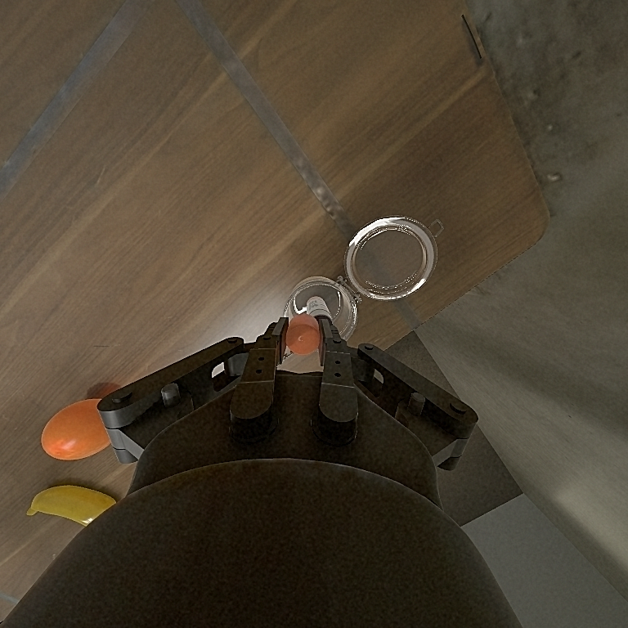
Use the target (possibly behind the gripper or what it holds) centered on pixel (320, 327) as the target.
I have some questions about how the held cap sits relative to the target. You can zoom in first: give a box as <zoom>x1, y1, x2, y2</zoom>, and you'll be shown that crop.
<zoom>240, 290, 340, 390</zoom>
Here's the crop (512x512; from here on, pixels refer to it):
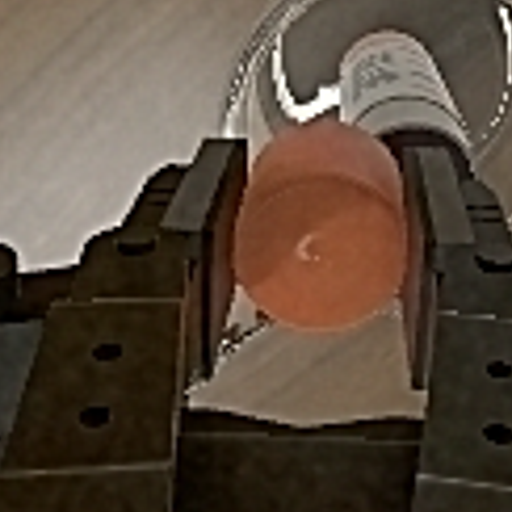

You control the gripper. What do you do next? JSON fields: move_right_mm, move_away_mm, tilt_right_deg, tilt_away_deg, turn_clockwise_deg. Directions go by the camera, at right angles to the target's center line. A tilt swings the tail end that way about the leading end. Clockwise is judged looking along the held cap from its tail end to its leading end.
{"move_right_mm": 15.6, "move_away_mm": 2.7, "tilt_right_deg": 1, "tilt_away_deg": -4, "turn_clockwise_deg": 0}

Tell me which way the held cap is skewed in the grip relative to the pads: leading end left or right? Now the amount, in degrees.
0°
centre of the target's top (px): (412, 189)
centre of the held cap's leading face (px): (325, 192)
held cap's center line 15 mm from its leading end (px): (322, 229)
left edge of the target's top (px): (343, 195)
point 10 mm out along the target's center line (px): (417, 207)
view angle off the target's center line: 19°
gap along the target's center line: 5 mm
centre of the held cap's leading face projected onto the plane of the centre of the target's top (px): (325, 183)
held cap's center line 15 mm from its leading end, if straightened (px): (323, 223)
